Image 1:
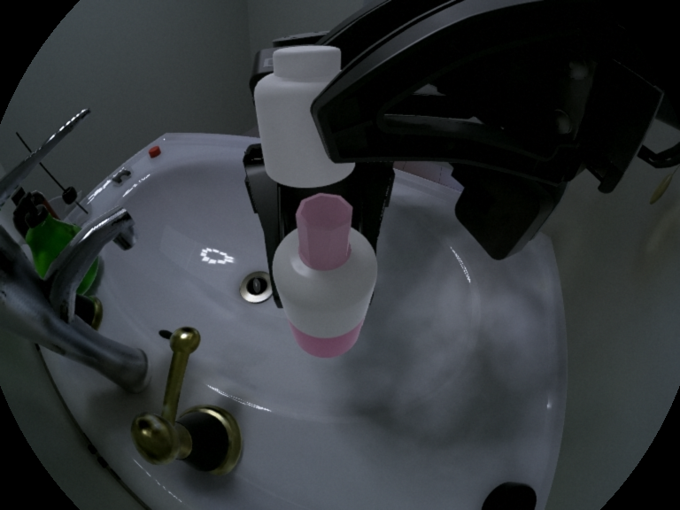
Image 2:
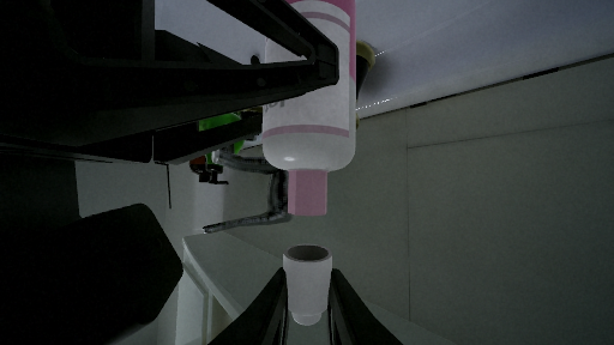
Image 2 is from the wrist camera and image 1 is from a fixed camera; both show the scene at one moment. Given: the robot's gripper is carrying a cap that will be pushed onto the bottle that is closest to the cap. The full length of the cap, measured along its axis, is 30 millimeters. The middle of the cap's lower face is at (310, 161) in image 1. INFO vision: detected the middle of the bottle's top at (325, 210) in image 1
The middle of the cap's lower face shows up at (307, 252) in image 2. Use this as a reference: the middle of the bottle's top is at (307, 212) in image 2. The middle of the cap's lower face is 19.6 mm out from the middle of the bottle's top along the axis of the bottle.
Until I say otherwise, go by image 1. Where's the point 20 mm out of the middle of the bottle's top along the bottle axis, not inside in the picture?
(325, 156)
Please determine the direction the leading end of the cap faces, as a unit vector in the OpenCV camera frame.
[-0.03, 0.61, 0.79]
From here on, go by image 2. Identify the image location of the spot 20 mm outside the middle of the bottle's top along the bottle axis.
(306, 256)
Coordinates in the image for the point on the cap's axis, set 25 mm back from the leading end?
(306, 305)
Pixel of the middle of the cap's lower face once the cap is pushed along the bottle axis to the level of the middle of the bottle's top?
(308, 211)
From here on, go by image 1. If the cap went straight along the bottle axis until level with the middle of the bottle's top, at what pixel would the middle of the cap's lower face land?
(312, 214)
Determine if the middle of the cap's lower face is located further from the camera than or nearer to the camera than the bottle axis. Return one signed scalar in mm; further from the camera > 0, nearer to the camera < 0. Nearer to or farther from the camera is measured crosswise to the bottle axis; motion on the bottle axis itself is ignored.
-2.0
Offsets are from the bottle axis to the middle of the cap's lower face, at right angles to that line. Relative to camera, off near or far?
Near
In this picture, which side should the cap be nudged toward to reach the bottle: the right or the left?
It should be nudged toward the right.
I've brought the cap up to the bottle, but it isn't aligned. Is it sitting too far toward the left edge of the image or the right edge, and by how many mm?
The left edge, 4.1 mm
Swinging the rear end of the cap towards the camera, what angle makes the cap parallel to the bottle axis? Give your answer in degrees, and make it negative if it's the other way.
0
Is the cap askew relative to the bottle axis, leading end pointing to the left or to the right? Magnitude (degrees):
Right, 1°
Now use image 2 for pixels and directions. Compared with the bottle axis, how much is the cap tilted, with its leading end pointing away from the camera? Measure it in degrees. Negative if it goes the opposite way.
-1
